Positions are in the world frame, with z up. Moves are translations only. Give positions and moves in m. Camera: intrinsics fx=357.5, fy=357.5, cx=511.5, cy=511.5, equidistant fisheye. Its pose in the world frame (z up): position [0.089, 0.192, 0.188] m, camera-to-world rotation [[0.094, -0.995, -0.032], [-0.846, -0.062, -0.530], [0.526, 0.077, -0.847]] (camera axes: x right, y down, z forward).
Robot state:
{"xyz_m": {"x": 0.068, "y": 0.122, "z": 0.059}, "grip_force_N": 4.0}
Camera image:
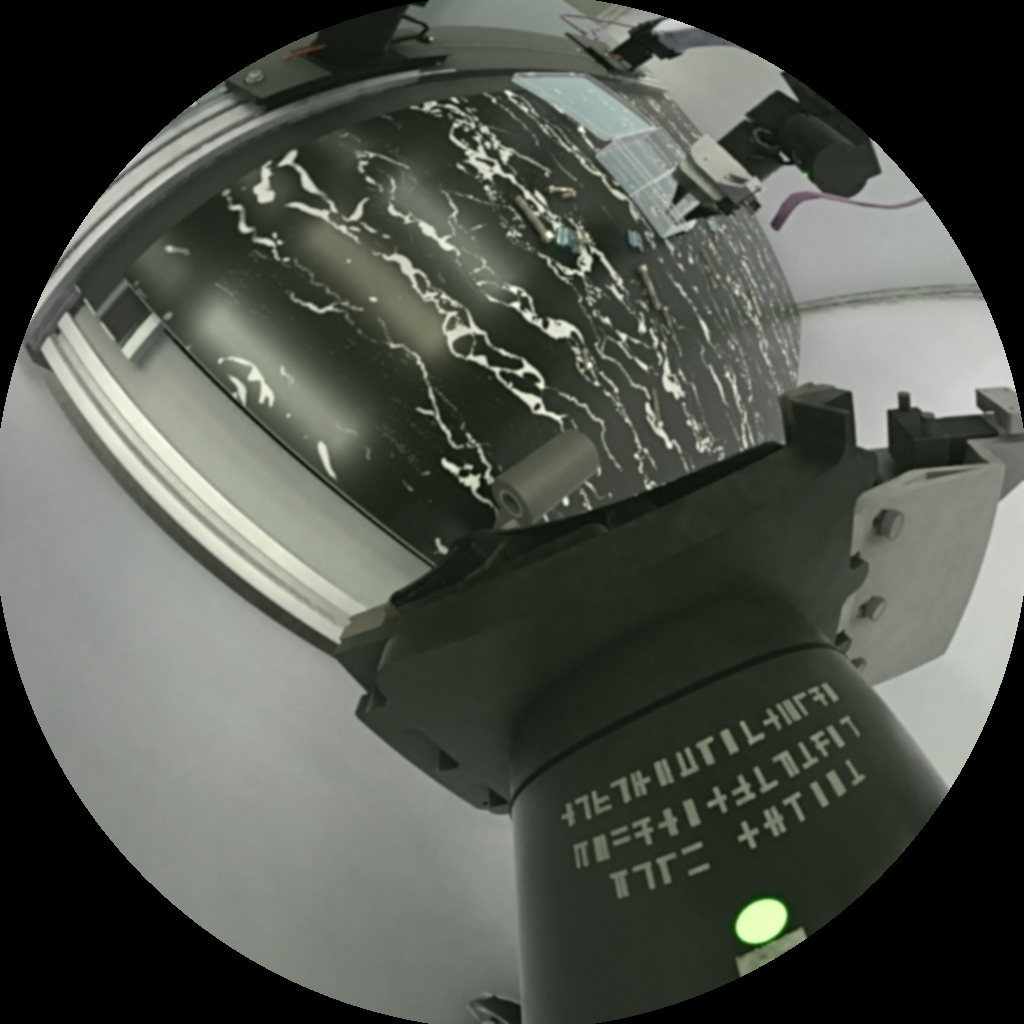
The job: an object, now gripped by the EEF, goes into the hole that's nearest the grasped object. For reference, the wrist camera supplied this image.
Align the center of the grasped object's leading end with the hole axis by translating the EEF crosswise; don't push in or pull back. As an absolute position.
{"x": 0.075, "y": 0.127, "z": 0.057}
